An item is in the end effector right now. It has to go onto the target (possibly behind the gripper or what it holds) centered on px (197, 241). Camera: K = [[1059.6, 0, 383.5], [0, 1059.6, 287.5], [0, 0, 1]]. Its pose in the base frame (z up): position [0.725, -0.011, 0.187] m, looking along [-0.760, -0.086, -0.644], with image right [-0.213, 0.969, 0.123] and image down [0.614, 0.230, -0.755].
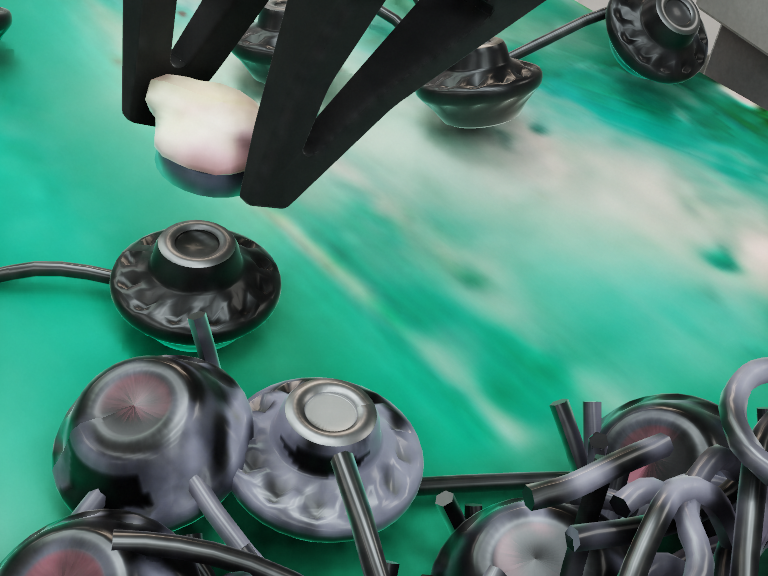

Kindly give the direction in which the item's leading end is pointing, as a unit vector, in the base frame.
[0.03, -0.09, -1.00]
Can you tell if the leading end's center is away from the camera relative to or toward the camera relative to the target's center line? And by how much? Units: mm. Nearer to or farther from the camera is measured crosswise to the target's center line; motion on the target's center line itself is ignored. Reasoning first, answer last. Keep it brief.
Leading end at (211, 164), target at (197, 241)
Gap along the axis ≈ 19.8 mm
Pushed straight on, it lands at (210, 234)
Its miss has a component of 7.3 px away from the camera
Scale that way ≈ 2.64 px/mm
Offset = 7.3 / 2.64 = 2.8 mm
Answer: Away, 2.8 mm
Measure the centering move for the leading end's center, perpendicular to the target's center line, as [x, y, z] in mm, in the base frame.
[3.6, -1.9, 0.0]
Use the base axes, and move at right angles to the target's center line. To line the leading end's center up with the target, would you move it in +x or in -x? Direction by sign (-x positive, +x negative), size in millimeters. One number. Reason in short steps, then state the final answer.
Move right ≈ -2.9 mm, along [-0.33, 0.94, 0.00]
Move away from the camera ≈ -2.8 mm, along [-0.94, -0.33, 0.00]
x: -2.9 × -0.33 + -2.8 × -0.94 = 3.6 mm
Answer: -3.6
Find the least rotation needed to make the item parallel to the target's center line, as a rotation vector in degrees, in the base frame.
[5, 2, 0]
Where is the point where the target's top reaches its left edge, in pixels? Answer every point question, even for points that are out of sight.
(156, 240)
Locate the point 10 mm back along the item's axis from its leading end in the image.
(216, 126)
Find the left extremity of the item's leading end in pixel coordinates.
(154, 157)
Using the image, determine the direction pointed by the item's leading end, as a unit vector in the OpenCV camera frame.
[-0.22, 0.75, 0.63]
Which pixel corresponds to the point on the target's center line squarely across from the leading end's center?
(197, 170)
